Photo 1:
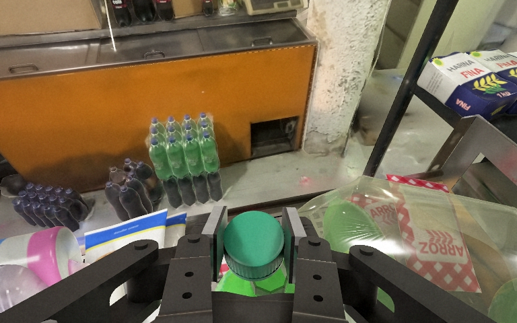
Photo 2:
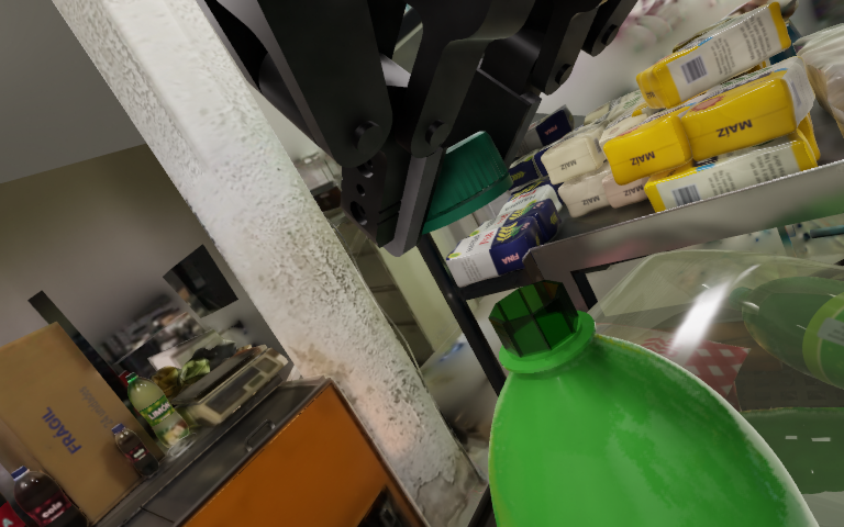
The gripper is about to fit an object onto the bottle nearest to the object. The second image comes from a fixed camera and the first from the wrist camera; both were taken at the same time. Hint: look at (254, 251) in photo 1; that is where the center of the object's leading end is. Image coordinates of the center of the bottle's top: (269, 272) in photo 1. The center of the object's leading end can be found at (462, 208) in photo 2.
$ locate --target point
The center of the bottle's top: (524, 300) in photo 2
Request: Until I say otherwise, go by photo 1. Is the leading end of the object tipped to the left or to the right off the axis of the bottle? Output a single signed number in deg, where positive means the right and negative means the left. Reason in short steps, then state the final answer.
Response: Leading end at (254, 251)
10 mm back along its center line: (254, 242)
If it were straight, that would be at (254, 241)
The difference has a component of 0.1 px to the left
At about 1.99 px/mm, that's 0.1 / 1.99 = 0.1 mm
Its rear end leans asin(0.1 / 10) = 1° that way, so its leading end points to the right
=> 1
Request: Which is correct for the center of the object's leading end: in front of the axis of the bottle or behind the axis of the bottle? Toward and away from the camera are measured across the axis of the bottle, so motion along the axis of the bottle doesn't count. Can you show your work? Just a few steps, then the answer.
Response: Photo 1: leading end at (254, 251), bottle at (269, 272)
Photo 2: leading end at (462, 208), bottle at (524, 300)
Let g be the gap along the axis, d the offset away from photo 1's camera, and s the offset to the right in photo 1
s ≈ -9.1 mm
In photo 1 it looks 9.5 mm out along the axis: 0.39 g + 0.92 d + 0.06 s = 9.5
In photo 2 it looks 30.9 mm out along the axis: 0.93 g + 0.28 d + 0.25 s = 30.9
Solving: g = 37.1 mm, d = -4.8 mm
=> In front
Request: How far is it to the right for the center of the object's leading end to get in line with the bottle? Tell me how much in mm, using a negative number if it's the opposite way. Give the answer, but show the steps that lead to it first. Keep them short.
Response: Leading end at (254, 251), bottle at (269, 272)
Gap along the axis ≈ 37.2 mm
Pushed straight on, it lands at (254, 279)
Its miss has a component of 14.5 px to the left
Scale that way ≈ 1.59 px/mm
Offset = 14.5 / 1.59 = 9.1 mm
=> 9.1
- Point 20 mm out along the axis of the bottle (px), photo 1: (270, 257)
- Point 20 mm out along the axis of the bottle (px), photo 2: (496, 247)
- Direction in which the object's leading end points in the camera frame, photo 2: [0.47, 0.85, 0.21]
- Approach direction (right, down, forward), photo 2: [0.48, 0.86, 0.19]
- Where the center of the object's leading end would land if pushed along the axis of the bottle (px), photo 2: (519, 316)
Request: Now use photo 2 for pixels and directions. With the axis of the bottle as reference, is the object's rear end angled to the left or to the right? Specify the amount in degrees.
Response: 1° right
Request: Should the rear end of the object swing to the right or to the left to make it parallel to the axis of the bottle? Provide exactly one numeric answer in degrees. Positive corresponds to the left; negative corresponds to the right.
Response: 1
